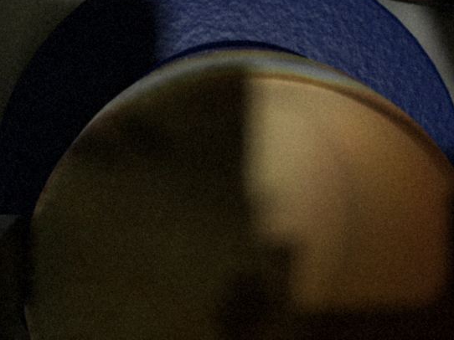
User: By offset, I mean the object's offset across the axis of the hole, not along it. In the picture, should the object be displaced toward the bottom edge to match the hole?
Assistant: No
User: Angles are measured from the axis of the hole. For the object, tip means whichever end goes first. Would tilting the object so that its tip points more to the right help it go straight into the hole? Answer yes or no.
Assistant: no
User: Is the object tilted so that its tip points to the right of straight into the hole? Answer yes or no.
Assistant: yes
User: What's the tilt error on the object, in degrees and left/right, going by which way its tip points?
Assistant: 7° right
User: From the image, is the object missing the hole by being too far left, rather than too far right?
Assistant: Yes
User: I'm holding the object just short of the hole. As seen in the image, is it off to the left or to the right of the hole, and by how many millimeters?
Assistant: To the left, 3.7 mm
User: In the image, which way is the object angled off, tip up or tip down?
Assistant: Tip up
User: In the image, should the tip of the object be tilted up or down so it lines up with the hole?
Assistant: down
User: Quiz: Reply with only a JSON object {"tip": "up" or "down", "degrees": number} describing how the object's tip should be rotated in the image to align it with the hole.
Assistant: {"tip": "down", "degrees": 13}
